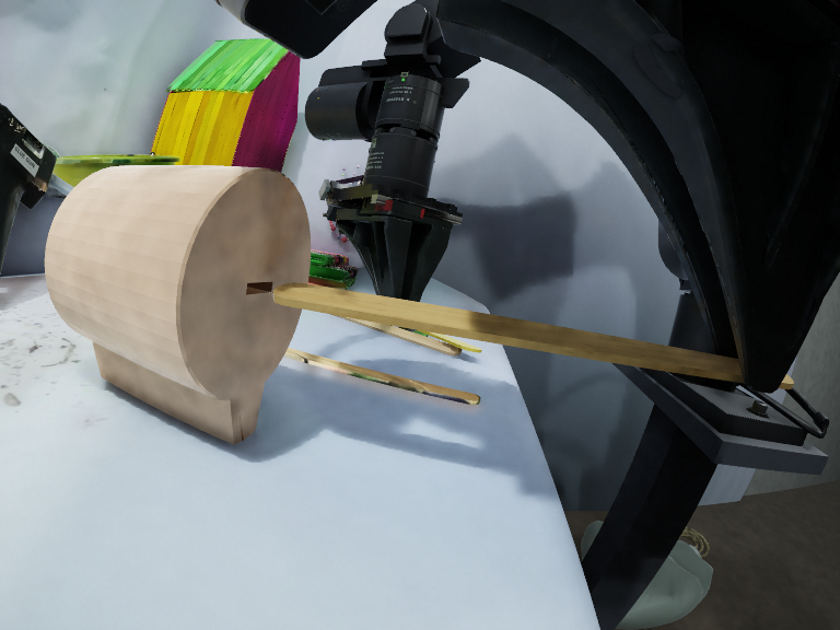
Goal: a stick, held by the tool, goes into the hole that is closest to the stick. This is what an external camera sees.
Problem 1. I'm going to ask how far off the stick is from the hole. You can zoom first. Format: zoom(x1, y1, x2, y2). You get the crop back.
zoom(130, 140, 400, 410)
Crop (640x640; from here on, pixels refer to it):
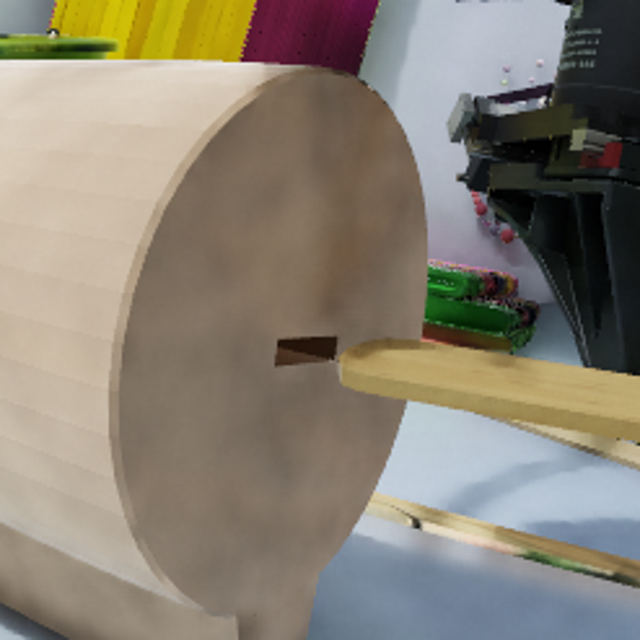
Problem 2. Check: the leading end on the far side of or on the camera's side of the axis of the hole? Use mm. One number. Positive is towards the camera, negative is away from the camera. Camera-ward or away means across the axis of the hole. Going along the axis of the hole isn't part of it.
0.5
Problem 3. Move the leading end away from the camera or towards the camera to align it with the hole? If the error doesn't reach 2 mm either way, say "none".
none
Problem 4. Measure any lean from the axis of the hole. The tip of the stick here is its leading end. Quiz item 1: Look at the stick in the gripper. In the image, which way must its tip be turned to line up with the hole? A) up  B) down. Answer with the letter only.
A
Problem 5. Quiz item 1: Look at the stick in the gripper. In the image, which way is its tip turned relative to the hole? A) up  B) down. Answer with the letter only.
B
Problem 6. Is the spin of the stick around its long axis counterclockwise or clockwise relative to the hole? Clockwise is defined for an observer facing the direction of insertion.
counterclockwise
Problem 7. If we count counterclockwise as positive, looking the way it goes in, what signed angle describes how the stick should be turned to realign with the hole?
-15°
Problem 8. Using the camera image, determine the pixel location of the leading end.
(347, 357)
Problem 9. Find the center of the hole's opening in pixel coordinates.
(307, 350)
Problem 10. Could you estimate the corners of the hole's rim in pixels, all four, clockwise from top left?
(278, 338), (338, 335), (334, 360), (274, 366)
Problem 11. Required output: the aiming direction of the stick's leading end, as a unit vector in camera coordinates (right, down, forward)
[-0.98, -0.17, 0.12]
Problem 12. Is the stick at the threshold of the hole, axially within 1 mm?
no
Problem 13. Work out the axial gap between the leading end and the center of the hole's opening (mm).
5.1
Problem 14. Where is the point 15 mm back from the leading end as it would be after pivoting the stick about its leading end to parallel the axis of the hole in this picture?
(484, 388)
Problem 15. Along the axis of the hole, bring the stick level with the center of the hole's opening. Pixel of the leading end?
(306, 347)
